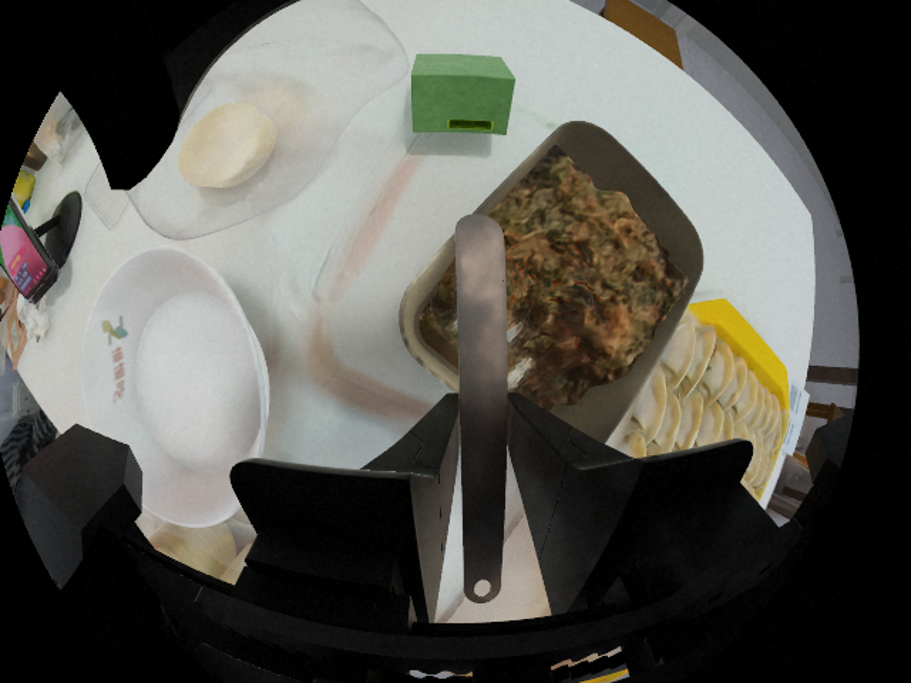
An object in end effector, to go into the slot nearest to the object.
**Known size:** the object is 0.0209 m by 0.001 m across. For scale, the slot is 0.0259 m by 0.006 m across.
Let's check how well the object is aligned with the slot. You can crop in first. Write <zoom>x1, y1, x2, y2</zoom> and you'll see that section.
<zoom>200, 20, 610, 430</zoom>
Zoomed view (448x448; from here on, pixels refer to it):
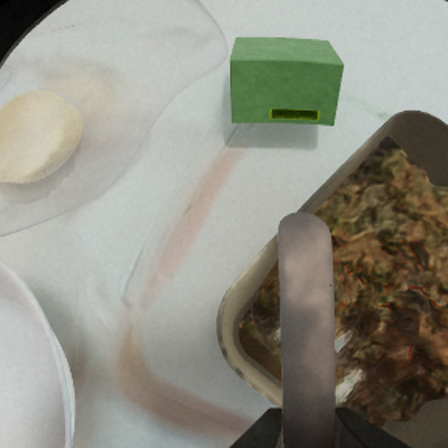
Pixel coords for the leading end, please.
(304, 213)
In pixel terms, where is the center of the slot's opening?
(294, 114)
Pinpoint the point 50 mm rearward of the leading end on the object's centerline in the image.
(307, 327)
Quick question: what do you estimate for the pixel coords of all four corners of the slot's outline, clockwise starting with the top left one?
(271, 109), (318, 111), (316, 119), (271, 118)
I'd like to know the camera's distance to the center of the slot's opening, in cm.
21.3 cm
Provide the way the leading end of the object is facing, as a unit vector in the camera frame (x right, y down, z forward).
[0.01, -0.94, 0.34]
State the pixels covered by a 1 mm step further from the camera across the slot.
1.5
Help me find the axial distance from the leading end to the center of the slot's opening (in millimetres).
85.1 mm
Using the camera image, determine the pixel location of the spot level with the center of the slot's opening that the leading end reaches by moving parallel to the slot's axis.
(290, 119)
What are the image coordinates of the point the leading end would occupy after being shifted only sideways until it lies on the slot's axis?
(310, 206)
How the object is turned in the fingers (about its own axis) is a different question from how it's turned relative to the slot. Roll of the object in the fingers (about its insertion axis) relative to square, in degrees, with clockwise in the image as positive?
9°
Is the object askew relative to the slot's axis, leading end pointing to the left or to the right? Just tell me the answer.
right
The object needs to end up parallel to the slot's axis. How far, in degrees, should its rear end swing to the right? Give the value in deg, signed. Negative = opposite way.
4
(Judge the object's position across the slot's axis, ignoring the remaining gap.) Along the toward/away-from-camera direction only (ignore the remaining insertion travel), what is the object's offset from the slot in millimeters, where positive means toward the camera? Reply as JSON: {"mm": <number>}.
{"mm": -2.9}
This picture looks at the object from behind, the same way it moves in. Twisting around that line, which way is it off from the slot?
Clockwise.
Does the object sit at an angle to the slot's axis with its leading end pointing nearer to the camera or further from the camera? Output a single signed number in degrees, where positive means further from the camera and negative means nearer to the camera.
-6
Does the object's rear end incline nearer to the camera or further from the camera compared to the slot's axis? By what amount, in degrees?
further, 6°
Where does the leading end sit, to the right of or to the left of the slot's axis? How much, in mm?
left, 2.7 mm
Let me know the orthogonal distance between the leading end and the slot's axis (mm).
3.9 mm
